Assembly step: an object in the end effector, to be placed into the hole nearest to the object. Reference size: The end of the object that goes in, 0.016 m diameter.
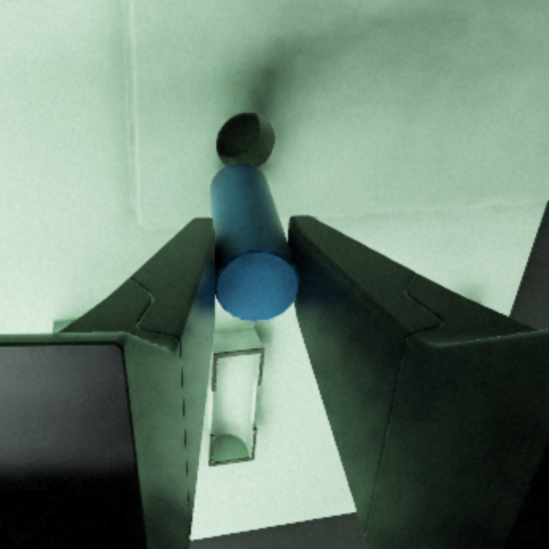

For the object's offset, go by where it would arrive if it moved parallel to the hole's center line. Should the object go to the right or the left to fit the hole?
It should go to the right.
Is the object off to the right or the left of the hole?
It's off to the left.
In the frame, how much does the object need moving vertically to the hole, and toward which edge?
10.9 mm, toward the top edge
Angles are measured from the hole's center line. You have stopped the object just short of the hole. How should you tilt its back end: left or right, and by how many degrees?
Right, 12°
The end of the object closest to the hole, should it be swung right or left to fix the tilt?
It should be swung left.
